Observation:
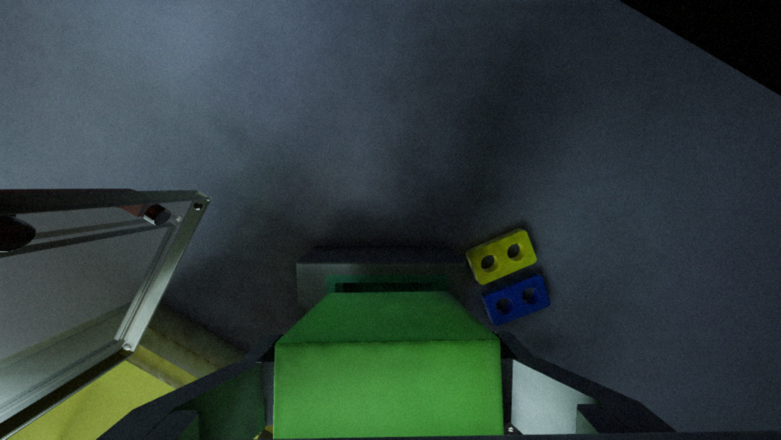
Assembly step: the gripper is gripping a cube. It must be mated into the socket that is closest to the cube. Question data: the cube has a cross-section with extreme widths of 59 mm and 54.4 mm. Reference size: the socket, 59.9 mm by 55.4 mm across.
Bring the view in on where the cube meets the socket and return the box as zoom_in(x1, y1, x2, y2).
zoom_in(260, 130, 570, 440)
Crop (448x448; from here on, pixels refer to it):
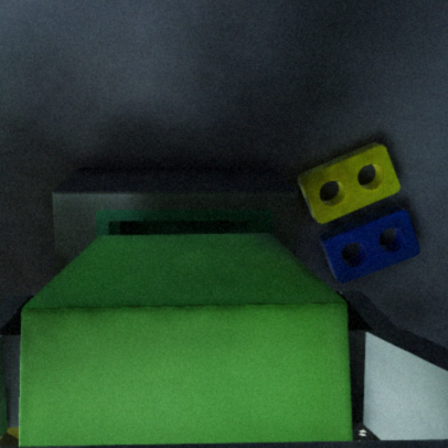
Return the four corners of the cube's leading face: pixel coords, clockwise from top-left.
(98, 234), (270, 232), (274, 398), (97, 402)
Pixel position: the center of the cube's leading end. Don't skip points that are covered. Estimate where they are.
(185, 315)
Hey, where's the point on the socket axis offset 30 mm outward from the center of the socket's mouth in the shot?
(185, 337)
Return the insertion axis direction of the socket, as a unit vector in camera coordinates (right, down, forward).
[-0.02, -0.13, 0.99]
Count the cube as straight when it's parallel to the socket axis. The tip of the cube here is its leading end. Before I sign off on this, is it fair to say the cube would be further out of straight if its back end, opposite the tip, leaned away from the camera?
No
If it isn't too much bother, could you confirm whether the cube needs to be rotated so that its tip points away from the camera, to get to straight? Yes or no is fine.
No
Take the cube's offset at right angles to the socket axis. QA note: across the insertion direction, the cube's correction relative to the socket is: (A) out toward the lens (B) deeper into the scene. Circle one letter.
B
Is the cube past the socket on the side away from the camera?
No
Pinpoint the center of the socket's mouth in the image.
(184, 286)
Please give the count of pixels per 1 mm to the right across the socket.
2.5
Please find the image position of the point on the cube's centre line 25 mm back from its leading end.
(185, 355)
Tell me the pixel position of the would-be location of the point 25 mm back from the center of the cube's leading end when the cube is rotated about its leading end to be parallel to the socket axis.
(186, 373)
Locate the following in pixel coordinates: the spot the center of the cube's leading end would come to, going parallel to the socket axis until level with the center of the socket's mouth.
(184, 278)
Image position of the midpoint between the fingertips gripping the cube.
(185, 319)
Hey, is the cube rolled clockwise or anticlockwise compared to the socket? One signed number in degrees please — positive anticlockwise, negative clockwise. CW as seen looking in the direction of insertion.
1
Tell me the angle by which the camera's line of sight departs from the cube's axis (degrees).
22
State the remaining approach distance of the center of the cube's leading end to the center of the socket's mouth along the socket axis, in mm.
24.4 mm
